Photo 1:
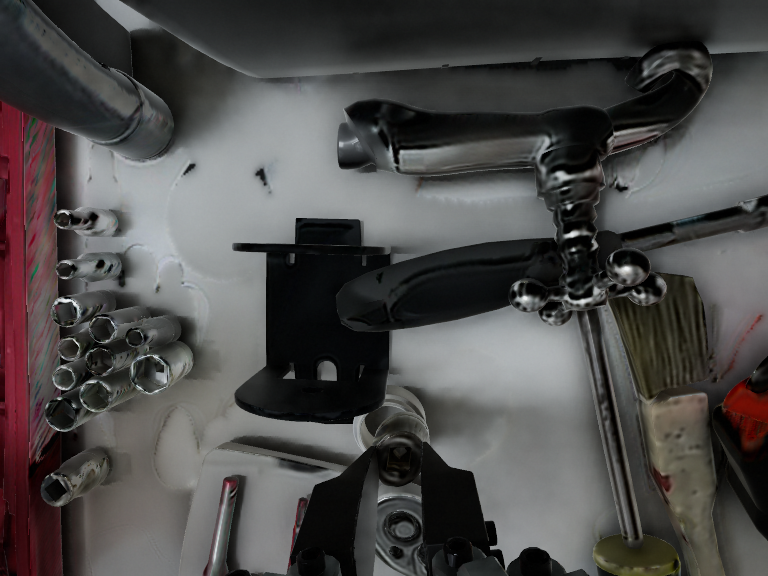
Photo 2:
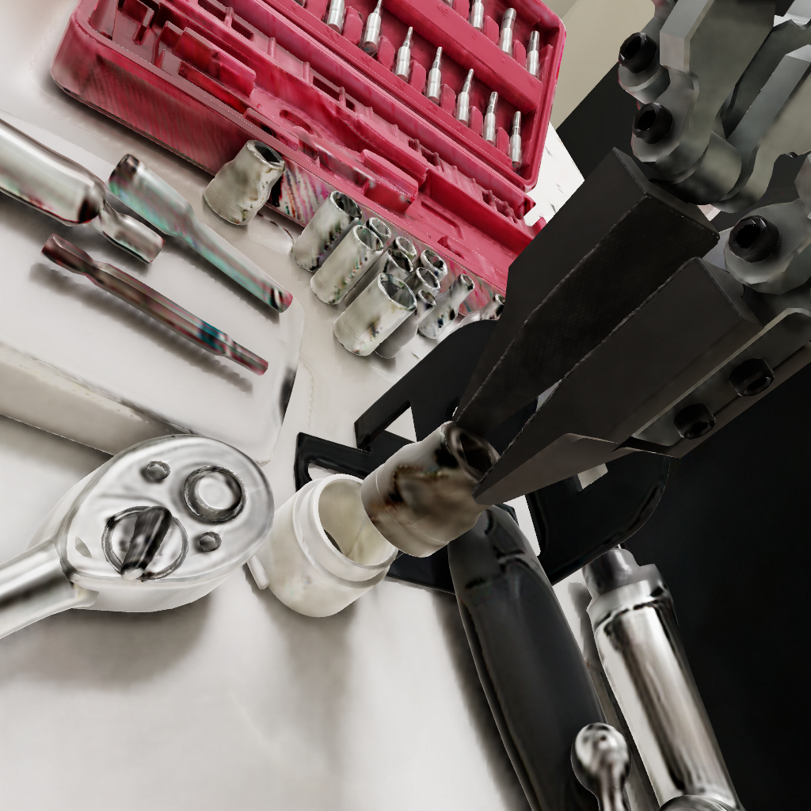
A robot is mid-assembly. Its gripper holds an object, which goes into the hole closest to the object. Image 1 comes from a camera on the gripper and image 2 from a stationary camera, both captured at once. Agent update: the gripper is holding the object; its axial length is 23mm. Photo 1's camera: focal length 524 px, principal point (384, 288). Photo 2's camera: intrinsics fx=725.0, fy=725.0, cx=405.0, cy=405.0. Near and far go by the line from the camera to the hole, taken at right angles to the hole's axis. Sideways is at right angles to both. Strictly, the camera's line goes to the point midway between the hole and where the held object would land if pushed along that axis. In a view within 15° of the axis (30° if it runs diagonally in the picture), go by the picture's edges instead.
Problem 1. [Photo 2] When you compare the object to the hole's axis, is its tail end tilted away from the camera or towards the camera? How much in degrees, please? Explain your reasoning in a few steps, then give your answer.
Leading end at (398, 516)
20 mm back along its center line: (463, 463)
If it were straight, that would be at (461, 463)
The difference has a component of 1.8 px away from the camera
At about 2.73 px/mm, that's 1.8 / 2.73 = 0.7 mm
Its tail end leans asin(0.7 / 20) = 2° that way, so its leading end points towards the camera
=> away, 2 degrees
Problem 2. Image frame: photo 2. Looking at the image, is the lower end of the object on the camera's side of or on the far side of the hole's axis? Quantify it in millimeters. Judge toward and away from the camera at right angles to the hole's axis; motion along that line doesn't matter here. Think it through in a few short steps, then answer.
Photo 2: leading end at (398, 516), hole at (358, 520)
Photo 1: leading end at (401, 439), hole at (389, 433)
Let g be the gap along the axis, d the offset away from photo 2's camera, and s the offset downward in photo 2
s ≈ 4.7 mm
In photo 2 it looks 6.8 mm out along the axis: 0.76 g + 0.65 d - 0.01 s = 6.8
In photo 1 it looks 1.5 mm out along the axis: 0.35 g - 0.6 d - 0.72 s = 1.5
Solving: g = 10.7 mm, d = -1.9 mm
=> camera's side, 1.9 mm
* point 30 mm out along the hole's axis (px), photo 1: (385, 467)
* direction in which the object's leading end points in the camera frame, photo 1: [0.06, -0.05, 1.00]
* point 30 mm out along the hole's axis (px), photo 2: (447, 443)
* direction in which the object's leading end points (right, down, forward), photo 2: [-0.64, 0.59, 0.50]
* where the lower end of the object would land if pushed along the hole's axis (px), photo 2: (368, 541)
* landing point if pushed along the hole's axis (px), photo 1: (402, 428)
